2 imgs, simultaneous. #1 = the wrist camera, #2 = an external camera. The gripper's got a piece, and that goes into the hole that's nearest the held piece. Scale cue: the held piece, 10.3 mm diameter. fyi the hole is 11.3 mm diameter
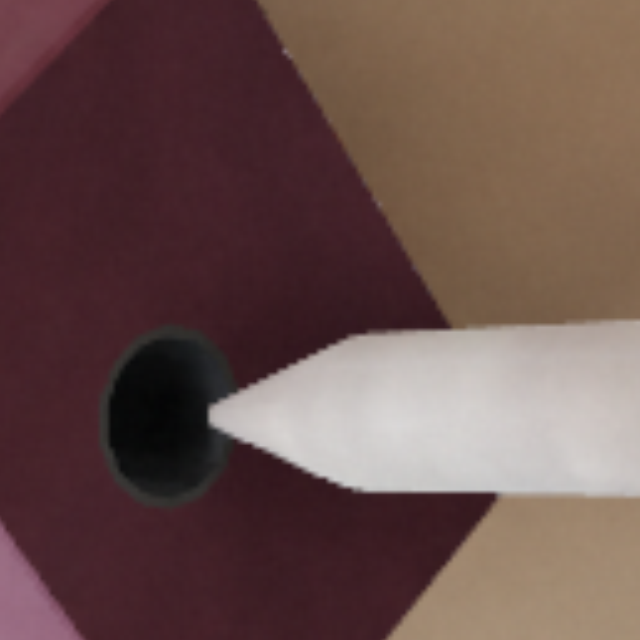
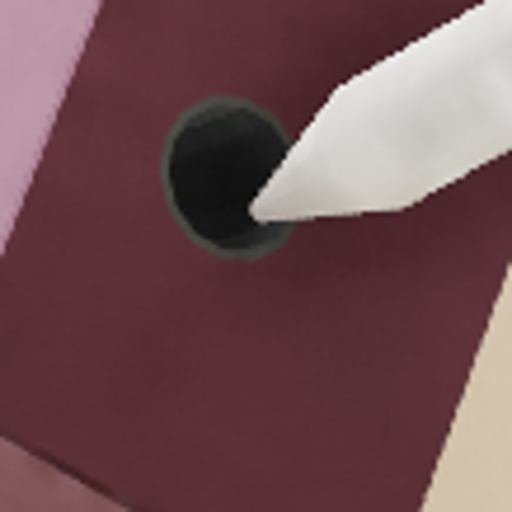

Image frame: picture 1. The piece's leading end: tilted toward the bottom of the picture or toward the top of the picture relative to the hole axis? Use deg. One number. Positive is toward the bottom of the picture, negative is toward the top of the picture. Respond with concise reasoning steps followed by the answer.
Leading end at (212, 415)
30 mm back along its center line: (498, 410)
If it were straight, that would be at (532, 452)
The difference has a component of 37.7 px toward the top of the picture
At about 16.09 px/mm, that's 37.7 / 16.09 = 2.3 mm
Its tail end leans asin(2.3 / 30) = 4° that way, so its leading end points toward the bottom of the picture
Answer: 4
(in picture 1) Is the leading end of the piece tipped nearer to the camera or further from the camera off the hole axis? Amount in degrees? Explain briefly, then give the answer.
If it were straight, the piece would be seen about 42° from end-on
It's seen about 36° from end-on
Its tail end leans 42 - 36 = 6° nearer to the camera, so its leading end points further from the camera
Answer: Further, 6°
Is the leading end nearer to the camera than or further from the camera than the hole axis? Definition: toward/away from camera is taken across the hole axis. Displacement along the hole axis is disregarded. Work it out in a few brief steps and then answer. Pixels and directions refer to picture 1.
Picture 1: leading end at (212, 415), hole at (170, 416)
Picture 2: leading end at (255, 213), hole at (233, 178)
Let g be the gap along the axis, d the offset away from picture 1's camera, and s the offset downward in picture 1
s ≈ -0.4 mm
In picture 1 it looks 2.9 mm out along the axis: 0.65 g + 0.76 d = 2.9
In picture 2 it looks 3.1 mm across the axis (down is positive): 1.0 d - 0.08 s = 3.1
Solving: g = 0.9 mm, d = 3.1 mm
Answer: Further
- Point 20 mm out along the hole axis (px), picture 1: (373, 441)
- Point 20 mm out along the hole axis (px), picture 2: (373, 125)
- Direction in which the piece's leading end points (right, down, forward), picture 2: [-0.57, 0.31, 0.76]
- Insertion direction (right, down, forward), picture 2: [-0.54, 0.19, 0.82]
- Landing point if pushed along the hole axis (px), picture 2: (250, 216)
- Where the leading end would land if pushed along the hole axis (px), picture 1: (204, 414)
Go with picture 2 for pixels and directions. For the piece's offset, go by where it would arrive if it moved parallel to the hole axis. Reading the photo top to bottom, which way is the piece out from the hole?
Toward the bottom
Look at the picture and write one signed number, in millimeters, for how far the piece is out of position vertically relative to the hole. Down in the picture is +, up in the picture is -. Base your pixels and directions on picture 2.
+3.1 mm
